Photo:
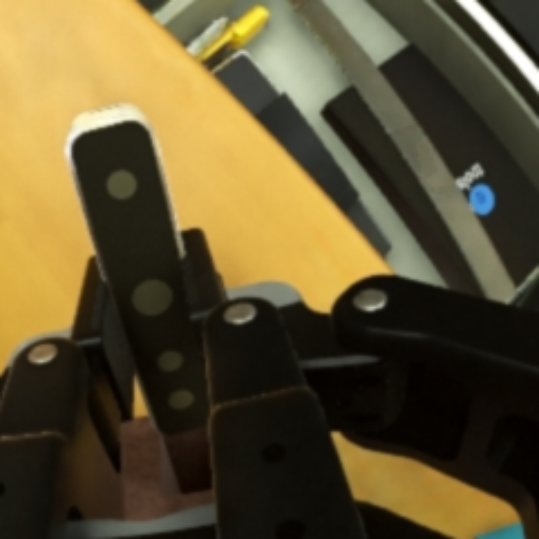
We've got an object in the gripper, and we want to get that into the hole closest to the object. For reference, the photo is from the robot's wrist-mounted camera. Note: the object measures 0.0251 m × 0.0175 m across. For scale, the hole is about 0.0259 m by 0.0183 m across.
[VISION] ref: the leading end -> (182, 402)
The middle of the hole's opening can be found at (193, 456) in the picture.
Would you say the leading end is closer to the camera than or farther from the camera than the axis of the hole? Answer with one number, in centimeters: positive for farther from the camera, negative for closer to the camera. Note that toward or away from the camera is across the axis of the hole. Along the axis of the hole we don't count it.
0.84
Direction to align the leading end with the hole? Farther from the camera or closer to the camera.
closer
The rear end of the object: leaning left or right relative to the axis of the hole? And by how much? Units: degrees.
1° left
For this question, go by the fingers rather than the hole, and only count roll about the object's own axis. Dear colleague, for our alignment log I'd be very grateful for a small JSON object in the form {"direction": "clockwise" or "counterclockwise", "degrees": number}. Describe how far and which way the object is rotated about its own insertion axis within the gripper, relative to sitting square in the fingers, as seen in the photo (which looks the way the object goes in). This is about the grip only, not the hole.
{"direction": "counterclockwise", "degrees": 6}
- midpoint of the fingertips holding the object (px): (153, 275)
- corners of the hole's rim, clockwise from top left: (159, 429), (220, 418), (232, 485), (161, 497)
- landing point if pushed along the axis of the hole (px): (191, 435)
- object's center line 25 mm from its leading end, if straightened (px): (163, 333)
